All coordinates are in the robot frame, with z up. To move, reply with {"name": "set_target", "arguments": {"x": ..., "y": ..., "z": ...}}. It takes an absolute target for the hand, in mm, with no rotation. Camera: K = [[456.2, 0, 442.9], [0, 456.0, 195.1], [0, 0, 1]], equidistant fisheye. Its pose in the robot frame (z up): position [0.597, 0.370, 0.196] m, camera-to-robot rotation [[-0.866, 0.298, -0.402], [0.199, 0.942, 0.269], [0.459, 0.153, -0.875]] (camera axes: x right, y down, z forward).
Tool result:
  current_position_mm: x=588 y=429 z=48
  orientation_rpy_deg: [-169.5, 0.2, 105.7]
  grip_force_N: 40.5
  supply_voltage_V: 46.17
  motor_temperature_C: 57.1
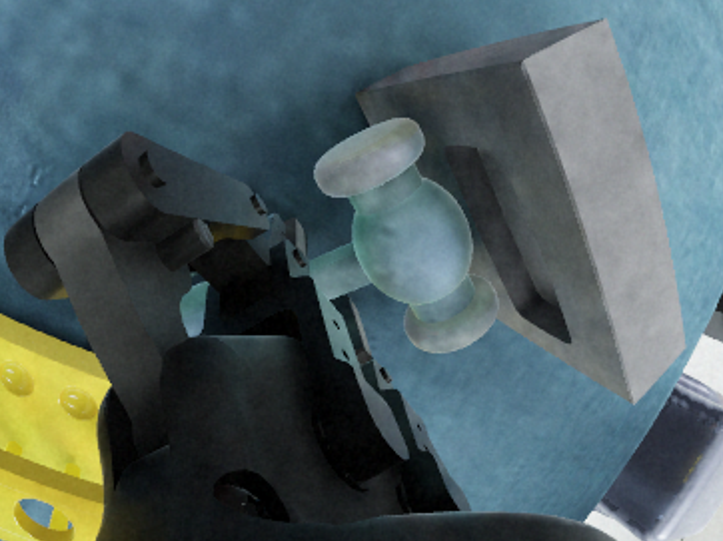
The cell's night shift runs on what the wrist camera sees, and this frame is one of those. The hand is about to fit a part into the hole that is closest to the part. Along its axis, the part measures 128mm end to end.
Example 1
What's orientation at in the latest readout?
[-169.5, 0.2, 105.7]

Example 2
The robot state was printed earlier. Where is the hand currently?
x=588 y=429 z=48

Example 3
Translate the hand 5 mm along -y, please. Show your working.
Now at x=588 y=429 z=48
Move by x=0 y=-5 z=0
x: 588 + 0 = 588
y: 429 - 5 = 424
z: 48 + 0 = 48
So: {"name": "set_target", "arguments": {"x": 588, "y": 424, "z": 48}}
